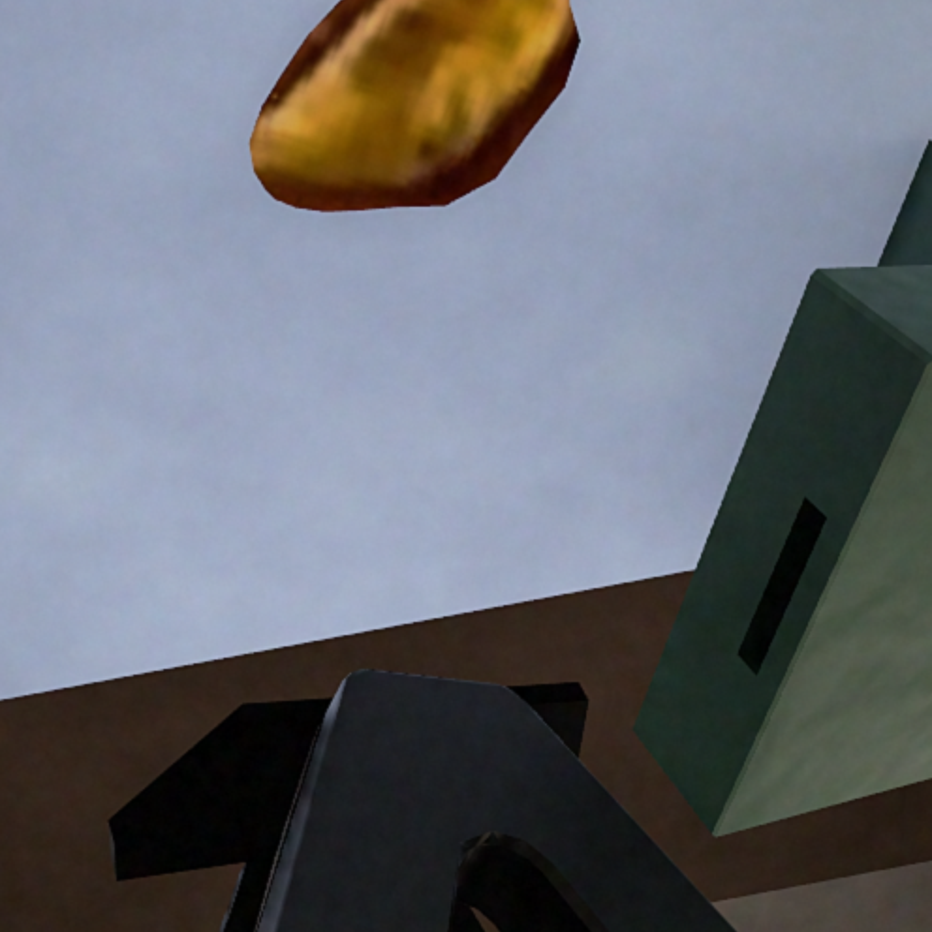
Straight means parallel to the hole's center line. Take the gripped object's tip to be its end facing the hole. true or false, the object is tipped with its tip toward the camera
true
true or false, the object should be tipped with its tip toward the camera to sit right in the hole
false
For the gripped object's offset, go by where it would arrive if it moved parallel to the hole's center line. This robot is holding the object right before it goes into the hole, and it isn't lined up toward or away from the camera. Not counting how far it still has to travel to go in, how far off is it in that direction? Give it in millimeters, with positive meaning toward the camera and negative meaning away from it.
-3.5 mm
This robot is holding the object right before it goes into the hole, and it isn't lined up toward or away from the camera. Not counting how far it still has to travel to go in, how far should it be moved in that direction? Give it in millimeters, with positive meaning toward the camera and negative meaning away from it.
+3.5 mm
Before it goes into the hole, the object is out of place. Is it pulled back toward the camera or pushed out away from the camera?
Pushed out
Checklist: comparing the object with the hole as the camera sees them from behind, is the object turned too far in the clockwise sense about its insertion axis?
Yes
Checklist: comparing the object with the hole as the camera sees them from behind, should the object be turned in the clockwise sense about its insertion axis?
No
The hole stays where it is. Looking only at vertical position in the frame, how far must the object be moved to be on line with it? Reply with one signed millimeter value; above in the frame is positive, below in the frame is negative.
+8.6 mm
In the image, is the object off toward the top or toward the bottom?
Bottom
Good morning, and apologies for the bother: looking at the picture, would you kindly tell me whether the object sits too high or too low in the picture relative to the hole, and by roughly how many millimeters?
Too low, by 8.6 mm
